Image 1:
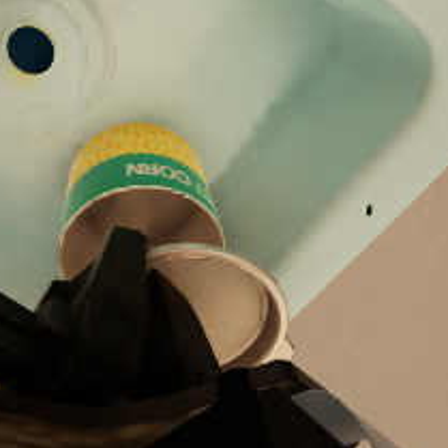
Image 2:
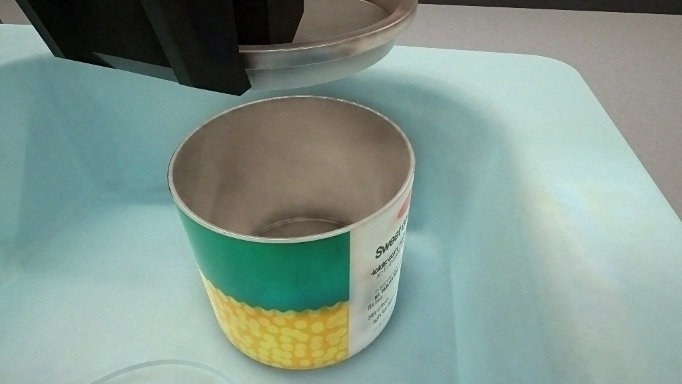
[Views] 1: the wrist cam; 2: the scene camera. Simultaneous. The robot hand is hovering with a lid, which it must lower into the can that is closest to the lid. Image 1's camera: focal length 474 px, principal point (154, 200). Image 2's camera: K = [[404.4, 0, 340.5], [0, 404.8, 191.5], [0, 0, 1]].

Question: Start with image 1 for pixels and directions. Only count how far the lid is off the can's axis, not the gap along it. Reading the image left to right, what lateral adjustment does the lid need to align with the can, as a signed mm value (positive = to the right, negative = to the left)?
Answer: -10.9 mm
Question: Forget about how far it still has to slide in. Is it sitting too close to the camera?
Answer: No
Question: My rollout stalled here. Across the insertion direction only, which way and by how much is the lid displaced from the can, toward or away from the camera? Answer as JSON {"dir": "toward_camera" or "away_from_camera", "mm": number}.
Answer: {"dir": "away_from_camera", "mm": 2.9}
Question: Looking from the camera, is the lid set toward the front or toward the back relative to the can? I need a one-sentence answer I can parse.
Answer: It is set toward the back.
